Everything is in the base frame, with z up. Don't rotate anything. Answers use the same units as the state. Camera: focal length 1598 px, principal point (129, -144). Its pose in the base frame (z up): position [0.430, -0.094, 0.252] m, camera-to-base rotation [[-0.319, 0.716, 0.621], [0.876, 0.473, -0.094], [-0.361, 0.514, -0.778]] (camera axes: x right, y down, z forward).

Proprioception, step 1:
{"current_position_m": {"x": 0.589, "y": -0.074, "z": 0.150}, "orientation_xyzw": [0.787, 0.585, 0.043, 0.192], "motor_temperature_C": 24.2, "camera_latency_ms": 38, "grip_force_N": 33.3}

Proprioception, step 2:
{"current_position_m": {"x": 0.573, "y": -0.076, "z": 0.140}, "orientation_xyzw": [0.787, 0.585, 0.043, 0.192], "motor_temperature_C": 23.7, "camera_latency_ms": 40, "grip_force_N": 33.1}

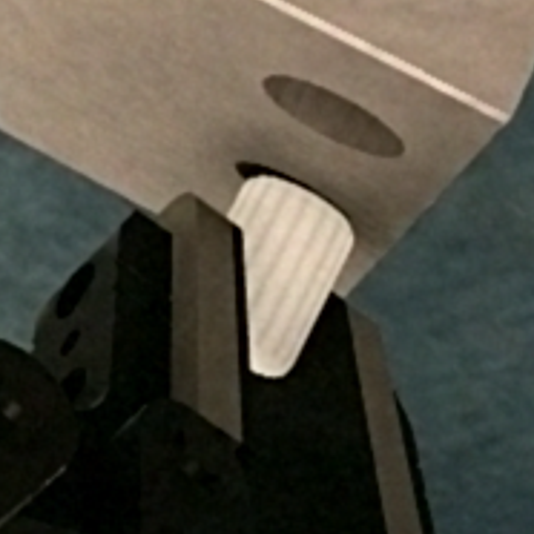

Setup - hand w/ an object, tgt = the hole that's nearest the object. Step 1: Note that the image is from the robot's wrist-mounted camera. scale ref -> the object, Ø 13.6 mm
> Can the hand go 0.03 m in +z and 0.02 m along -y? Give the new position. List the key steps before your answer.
Now at {"x": 0.573, "y": -0.076, "z": 0.140}
Move by {"x": 0.000, "y": -0.020, "z": 0.030}
x: 0.573 + 0.000 = 0.573
y: -0.076 - 0.020 = -0.096
z: 0.140 + 0.030 = 0.170
Answer: {"x": 0.573, "y": -0.096, "z": 0.170}
